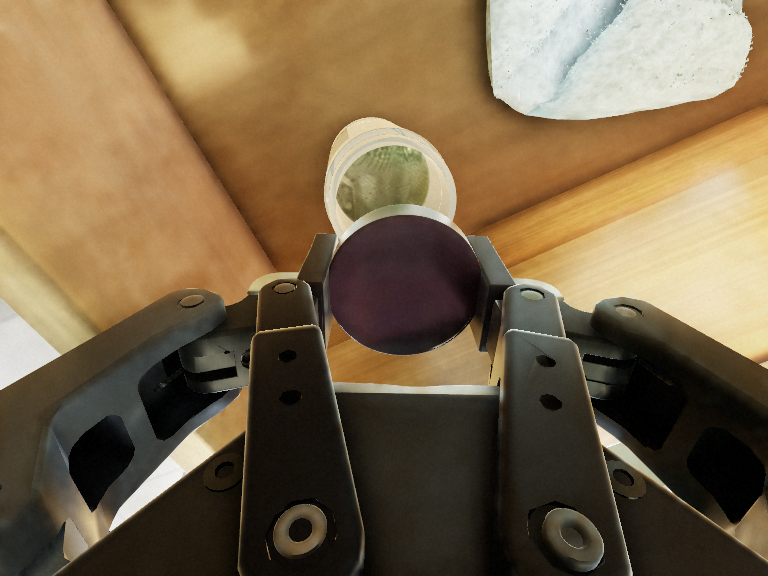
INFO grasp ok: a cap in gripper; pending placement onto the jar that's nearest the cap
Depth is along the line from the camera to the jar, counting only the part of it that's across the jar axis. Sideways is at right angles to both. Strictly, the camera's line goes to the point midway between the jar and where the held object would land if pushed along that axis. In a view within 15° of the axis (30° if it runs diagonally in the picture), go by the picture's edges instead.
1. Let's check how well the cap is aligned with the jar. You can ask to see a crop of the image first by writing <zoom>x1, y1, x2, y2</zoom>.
<zoom>210, 40, 550, 380</zoom>
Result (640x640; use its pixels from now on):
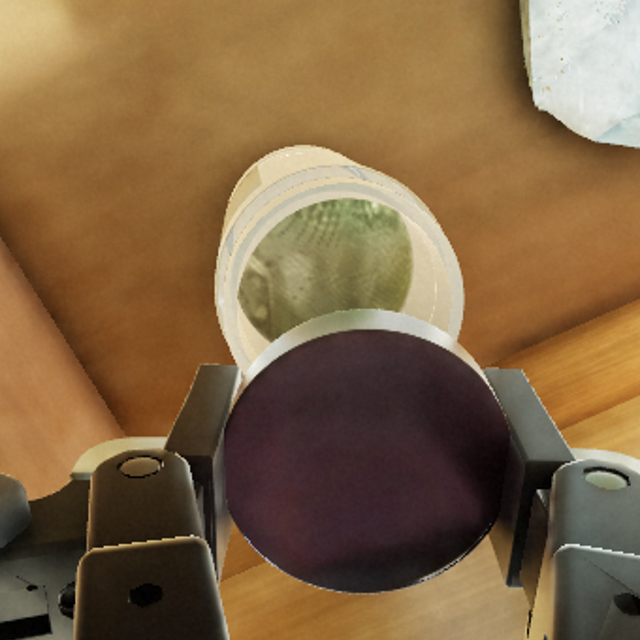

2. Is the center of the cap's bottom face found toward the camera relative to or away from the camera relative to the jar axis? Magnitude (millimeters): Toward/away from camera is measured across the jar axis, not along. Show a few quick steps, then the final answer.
Leading end at (362, 442), jar at (345, 313)
Gap along the axis ≈ 5.8 mm
Pushed straight on, it lands at (357, 428)
Its miss has a component of 109.7 px away from the camera
Scale that way ≈ 5.7 px/mm
Offset = 109.7 / 5.7 = 19.2 mm
So: Away, 19.2 mm

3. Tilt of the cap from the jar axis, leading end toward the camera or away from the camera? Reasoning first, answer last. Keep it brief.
Leading end at (362, 442)
10 mm back along its center line: (365, 469)
If it were straight, that would be at (373, 469)
The difference has a component of 3.4 px toward the camera
At about 5.8 px/mm, that's 3.4 / 5.8 = 0.6 mm
Its tail end leans asin(0.6 / 10) = 3° that way, so its leading end points away from the camera
So: Away

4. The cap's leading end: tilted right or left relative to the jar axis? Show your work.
Leading end at (362, 442)
10 mm back along its center line: (365, 469)
If it were straight, that would be at (373, 469)
The difference has a component of 7.0 px left
At about 6.6 px/mm, that's 7.0 / 6.6 = 1.1 mm
Its tail end leans asin(1.1 / 10) = 6° that way, so its leading end points right
So: Right
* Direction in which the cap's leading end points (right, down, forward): [0.01, -0.44, 0.90]
